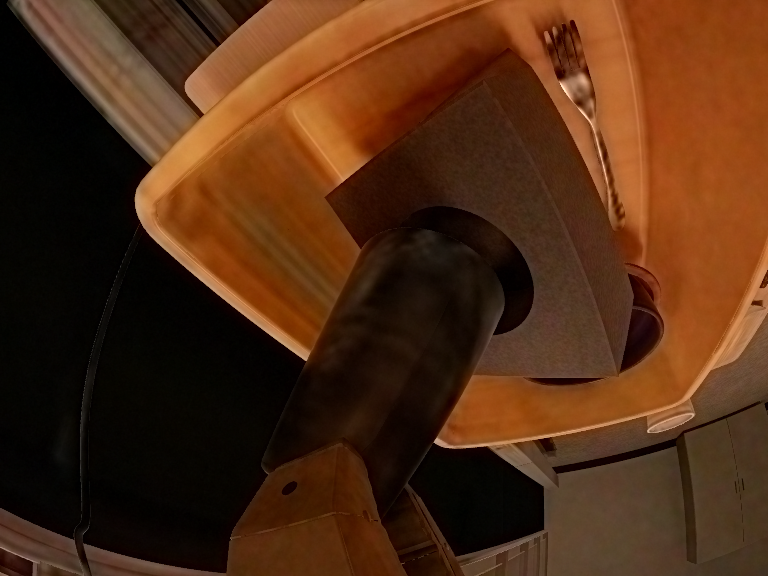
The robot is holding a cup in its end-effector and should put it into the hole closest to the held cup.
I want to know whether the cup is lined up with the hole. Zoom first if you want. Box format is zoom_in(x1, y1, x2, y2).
zoom_in(230, 100, 580, 450)
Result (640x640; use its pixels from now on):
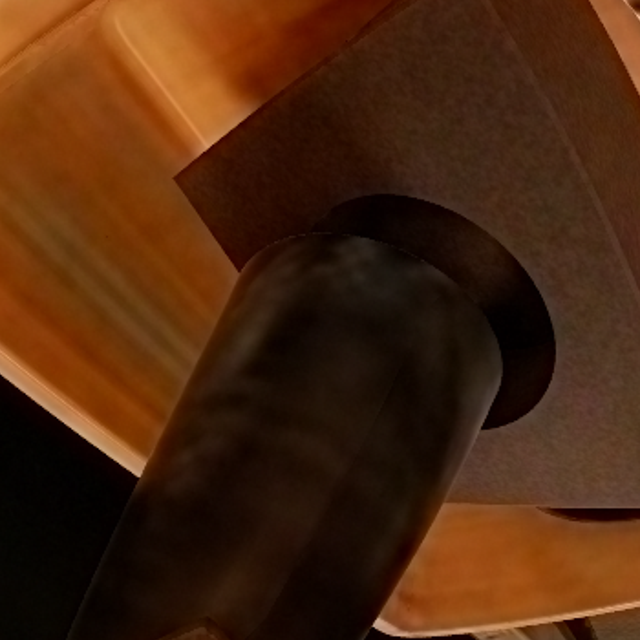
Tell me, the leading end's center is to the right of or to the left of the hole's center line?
Left
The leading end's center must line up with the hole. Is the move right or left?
Right
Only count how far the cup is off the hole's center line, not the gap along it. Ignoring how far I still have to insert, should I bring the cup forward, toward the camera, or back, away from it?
I should bring it forward.
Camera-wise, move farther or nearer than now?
Nearer
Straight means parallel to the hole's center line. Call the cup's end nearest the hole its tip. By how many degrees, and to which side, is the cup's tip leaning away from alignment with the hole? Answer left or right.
13 degrees, left
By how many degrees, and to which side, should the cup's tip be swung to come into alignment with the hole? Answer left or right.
13 degrees, right
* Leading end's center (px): (362, 345)
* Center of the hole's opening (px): (417, 324)
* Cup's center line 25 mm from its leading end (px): (326, 418)
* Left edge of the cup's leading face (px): (238, 272)
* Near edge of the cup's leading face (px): (428, 259)
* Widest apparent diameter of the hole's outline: 285 px
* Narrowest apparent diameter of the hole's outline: 197 px
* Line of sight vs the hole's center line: 48°
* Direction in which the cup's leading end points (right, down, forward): [0.42, -0.71, 0.56]
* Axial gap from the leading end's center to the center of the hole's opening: 10 mm
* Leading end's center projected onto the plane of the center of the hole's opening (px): (382, 322)
